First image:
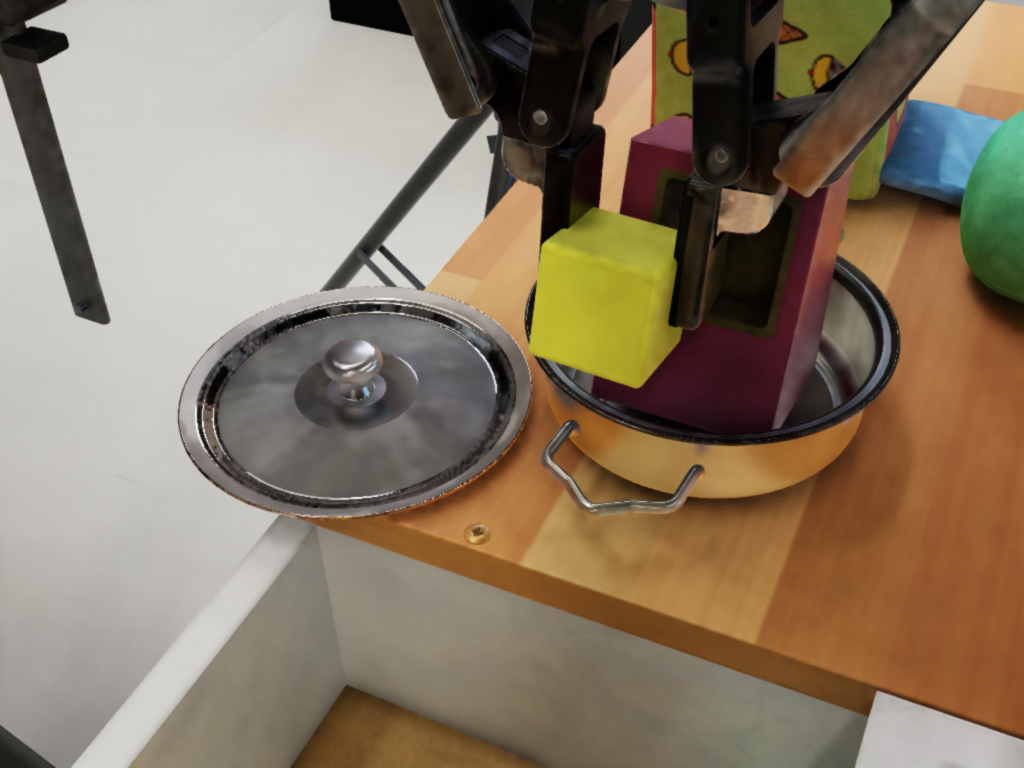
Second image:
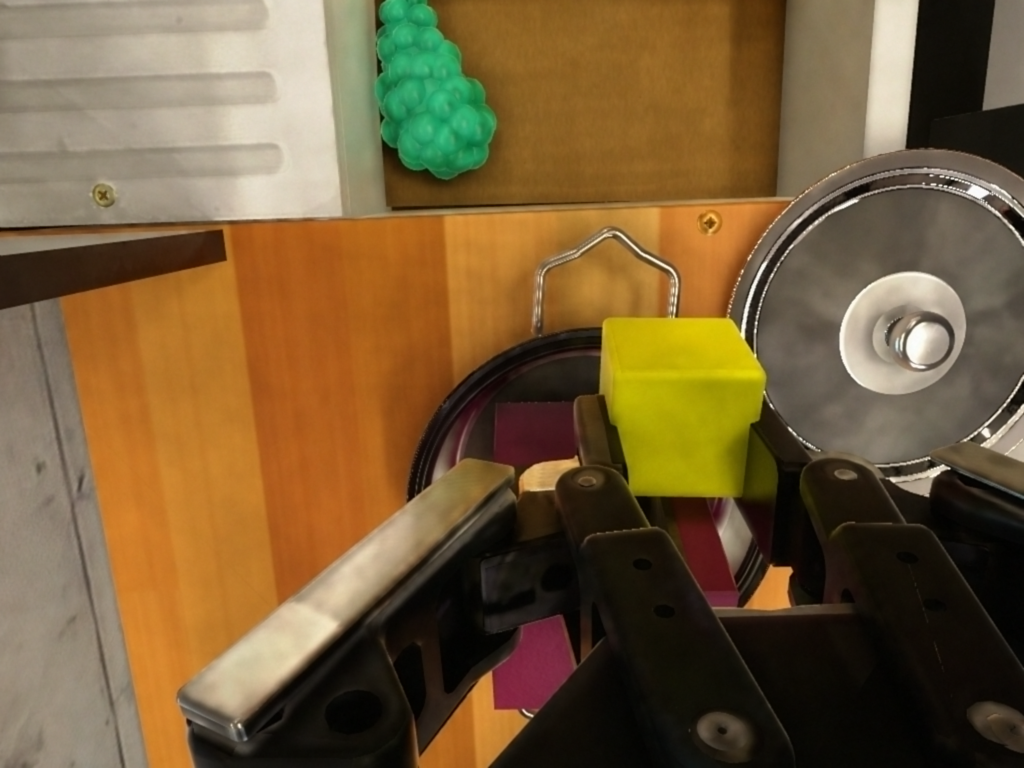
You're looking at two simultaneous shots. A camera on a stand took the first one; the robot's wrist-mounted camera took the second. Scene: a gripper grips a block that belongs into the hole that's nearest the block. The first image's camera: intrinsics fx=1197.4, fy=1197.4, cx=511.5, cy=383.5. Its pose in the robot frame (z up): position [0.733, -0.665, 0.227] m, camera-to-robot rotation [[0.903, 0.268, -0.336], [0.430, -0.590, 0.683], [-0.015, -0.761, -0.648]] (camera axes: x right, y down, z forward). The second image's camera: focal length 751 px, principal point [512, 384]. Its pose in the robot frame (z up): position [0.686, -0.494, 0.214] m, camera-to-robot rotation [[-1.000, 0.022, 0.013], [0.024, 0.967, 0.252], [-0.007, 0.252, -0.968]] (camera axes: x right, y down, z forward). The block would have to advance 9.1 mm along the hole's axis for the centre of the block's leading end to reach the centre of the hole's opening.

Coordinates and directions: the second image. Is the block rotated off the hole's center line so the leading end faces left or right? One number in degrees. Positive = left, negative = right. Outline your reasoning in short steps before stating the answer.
Leading end at [666, 461]
20 mm back along its center line: [674, 381]
If it were straight, that would be at [674, 385]
The difference has a component of 0.4 px right
At about 4.83 px/mm, that's 0.4 / 4.83 = 0.1 mm
Its tail end leans asin(0.1 / 20) = 0° that way
=> 0
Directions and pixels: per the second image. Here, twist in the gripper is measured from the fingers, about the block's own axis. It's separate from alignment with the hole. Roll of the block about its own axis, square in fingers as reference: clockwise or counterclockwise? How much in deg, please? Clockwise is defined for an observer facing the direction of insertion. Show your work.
Across its leading end, its midline runs from [601, 460] to [732, 462]
Square in the fingers, that would run from [601, 461] to [731, 461]
So it's rolled about 1° clockwise
=> 1° clockwise
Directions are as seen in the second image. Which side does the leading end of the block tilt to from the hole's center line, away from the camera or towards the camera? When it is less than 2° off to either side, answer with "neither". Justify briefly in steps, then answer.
If it were straight, the block would be seen about 53° from end-on
It's seen about 58° from end-on
Its tail end leans 58 - 53 = 5° away from the camera, so its leading end points towards the camera
=> Towards
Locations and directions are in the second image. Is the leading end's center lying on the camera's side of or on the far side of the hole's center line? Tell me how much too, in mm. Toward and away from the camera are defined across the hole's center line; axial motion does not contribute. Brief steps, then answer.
The second image: leading end at [666, 461], hole at [592, 514]
The first image: leading end at [635, 273], hole at [716, 253]
Let g be the gap along the axis, d the offset away from the second image's camera, and s the offset to the right in the second image
s ≈ 15.5 mm
In the second image it looks 12.7 mm out along the axis: 0.75 g + 0.66 d - 0.04 s = 12.7
In the first image it looks 17.6 mm out along the axis: 0.37 g + 0.85 d + 0.38 s = 17.6
Solving: g = 9.1 mm, d = 9.8 mm
=> 9.8 mm to the far side
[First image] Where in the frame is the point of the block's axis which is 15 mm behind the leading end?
[613, 295]
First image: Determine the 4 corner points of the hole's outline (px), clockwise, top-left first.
[666, 176], [794, 205], [766, 330], [645, 298]
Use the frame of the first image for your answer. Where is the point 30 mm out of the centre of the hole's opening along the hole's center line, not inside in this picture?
[680, 287]
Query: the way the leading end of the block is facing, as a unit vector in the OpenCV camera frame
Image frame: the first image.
[0.44, -0.42, 0.80]
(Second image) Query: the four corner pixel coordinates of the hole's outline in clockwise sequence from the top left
[520, 471], [652, 469], [677, 566], [521, 568]
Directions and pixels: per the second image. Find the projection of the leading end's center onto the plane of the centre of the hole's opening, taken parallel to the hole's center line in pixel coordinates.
[663, 493]
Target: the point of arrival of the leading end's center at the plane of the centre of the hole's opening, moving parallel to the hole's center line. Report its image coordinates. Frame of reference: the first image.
[647, 264]
